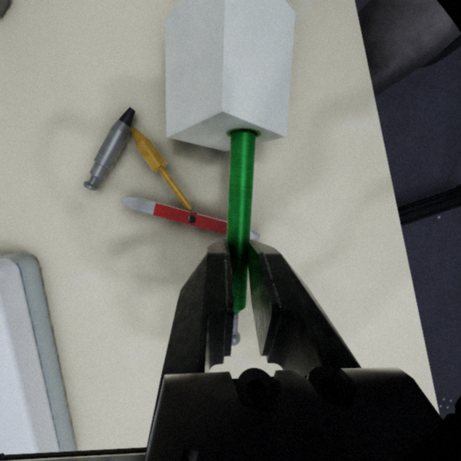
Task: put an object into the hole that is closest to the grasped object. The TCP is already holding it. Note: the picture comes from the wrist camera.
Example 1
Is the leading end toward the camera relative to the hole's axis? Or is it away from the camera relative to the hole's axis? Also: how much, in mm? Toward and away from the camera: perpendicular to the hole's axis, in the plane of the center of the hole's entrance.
toward, 2.6 mm
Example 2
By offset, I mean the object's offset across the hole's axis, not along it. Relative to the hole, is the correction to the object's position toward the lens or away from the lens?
Away from the lens
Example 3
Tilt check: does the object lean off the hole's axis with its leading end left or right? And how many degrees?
right, 0.4 deg
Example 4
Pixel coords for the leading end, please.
x=243, y=134
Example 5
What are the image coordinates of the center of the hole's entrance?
x=243, y=133
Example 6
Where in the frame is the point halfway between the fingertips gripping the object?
x=236, y=243
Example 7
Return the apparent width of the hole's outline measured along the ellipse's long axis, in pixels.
29 px
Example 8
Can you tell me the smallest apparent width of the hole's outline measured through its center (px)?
9 px
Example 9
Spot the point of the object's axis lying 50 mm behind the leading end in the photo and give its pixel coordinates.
x=238, y=237
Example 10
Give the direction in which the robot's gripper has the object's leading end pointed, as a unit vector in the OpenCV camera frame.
[0.04, -0.99, -0.14]
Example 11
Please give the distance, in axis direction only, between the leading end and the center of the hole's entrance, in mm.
1.0 mm
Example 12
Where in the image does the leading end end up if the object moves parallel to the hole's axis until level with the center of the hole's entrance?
x=243, y=132
